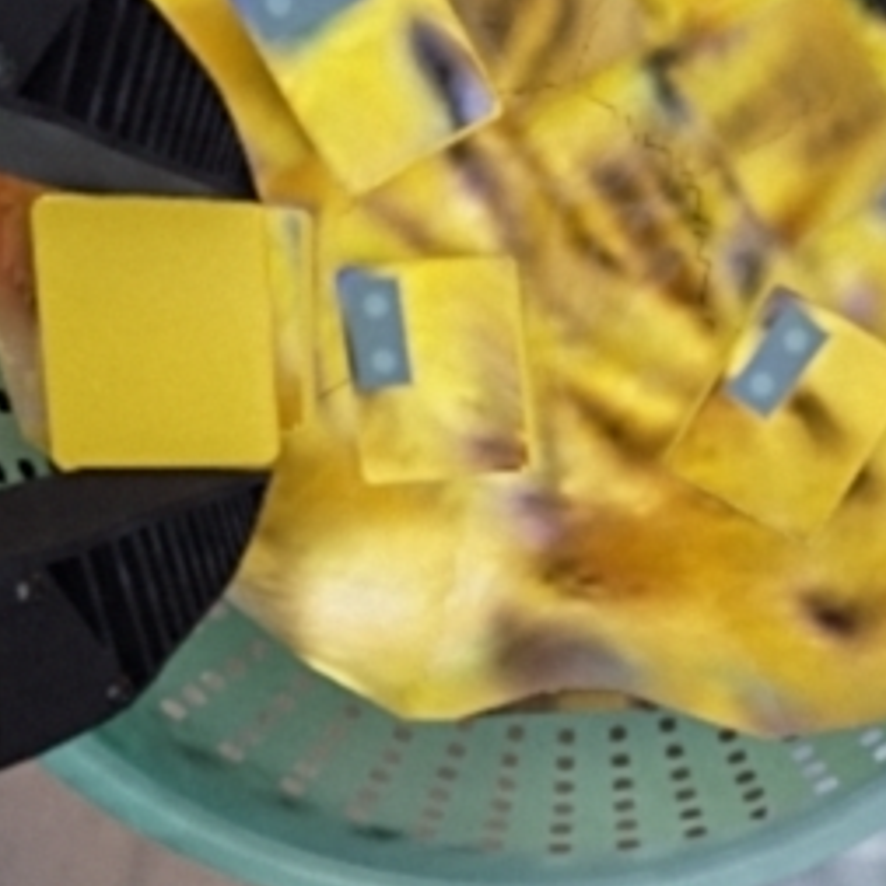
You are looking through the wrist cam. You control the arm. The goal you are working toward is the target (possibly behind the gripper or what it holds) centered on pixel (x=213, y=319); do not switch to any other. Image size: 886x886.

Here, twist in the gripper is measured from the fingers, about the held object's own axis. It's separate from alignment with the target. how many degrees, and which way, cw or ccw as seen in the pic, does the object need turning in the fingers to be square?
2° cw
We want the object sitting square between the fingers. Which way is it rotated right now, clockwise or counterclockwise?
Right now it's rotated counterclockwise, by 2°.
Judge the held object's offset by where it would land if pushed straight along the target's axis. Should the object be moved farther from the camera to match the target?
Yes
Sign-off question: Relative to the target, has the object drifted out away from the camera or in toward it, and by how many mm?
In toward the camera, 3.7 mm
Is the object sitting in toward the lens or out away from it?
in
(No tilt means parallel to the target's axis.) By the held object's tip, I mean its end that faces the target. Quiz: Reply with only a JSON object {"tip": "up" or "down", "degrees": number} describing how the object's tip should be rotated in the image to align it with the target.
{"tip": "up", "degrees": 4}
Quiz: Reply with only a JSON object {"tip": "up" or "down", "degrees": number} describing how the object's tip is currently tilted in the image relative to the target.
{"tip": "down", "degrees": 4}
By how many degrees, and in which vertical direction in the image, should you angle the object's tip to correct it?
4° up
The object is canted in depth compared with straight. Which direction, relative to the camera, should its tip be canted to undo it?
Toward the camera
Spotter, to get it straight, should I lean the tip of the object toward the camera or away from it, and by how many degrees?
Toward the camera, 9°
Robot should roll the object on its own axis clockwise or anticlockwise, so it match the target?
clockwise
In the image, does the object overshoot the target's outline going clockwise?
No.
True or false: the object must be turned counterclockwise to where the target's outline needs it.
False
